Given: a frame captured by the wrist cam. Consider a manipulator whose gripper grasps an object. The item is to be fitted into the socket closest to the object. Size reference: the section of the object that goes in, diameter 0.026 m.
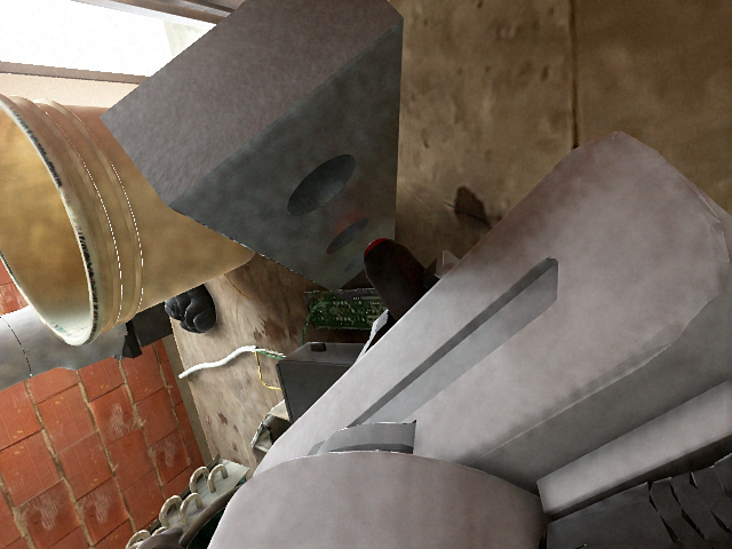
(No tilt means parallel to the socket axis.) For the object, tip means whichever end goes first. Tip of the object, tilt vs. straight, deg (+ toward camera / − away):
-13.9°
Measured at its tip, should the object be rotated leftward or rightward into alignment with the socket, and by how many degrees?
Leftward, 2.9°
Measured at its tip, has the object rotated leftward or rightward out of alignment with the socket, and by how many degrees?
Rightward, 2.9°
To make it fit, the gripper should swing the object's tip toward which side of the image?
Left
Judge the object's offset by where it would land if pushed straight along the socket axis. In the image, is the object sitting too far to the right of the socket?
Yes
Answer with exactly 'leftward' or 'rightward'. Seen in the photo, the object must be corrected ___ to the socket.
leftward
